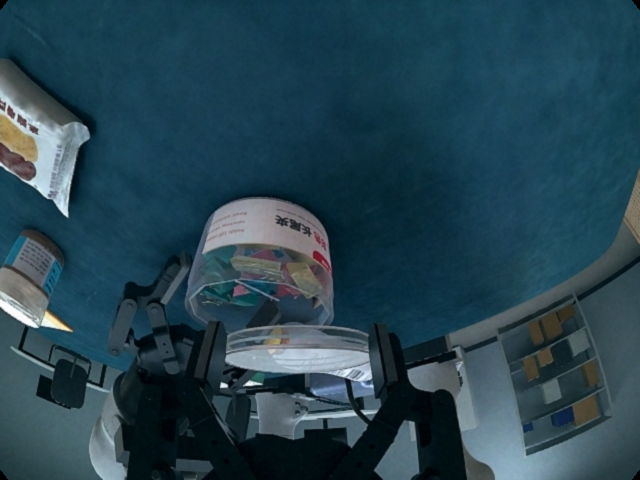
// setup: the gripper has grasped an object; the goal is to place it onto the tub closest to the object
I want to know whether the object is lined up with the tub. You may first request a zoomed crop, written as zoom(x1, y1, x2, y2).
zoom(60, 90, 450, 480)
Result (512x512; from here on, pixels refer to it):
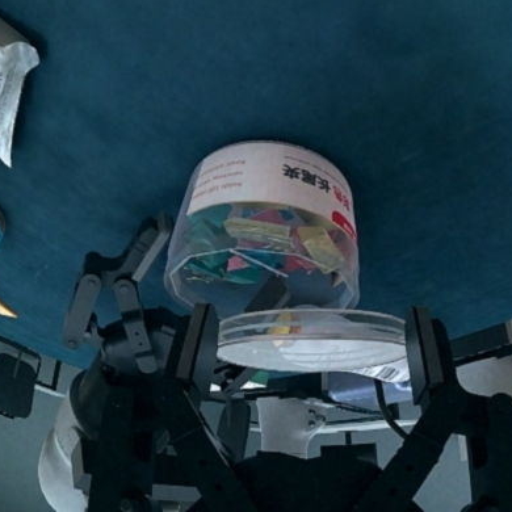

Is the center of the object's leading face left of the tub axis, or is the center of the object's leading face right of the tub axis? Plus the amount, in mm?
26.4 mm right

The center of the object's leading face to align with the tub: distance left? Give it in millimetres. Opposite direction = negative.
26.4

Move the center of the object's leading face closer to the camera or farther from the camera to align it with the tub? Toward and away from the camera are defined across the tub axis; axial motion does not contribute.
Closer

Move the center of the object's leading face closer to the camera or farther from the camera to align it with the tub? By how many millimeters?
14.9 mm closer

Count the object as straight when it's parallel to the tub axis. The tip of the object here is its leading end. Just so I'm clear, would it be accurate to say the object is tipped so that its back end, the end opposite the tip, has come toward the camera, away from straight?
No

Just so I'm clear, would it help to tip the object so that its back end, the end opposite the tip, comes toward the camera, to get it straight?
Yes

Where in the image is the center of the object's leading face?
[312, 336]

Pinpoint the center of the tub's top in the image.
[260, 296]

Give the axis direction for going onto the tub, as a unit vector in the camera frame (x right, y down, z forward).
[-0.04, -0.76, 0.64]

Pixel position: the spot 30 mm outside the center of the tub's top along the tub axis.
[257, 355]

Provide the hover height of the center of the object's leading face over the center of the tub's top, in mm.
15.0

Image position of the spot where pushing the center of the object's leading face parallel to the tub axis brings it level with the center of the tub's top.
[312, 310]

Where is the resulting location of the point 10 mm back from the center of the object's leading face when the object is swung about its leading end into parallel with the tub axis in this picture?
[312, 355]
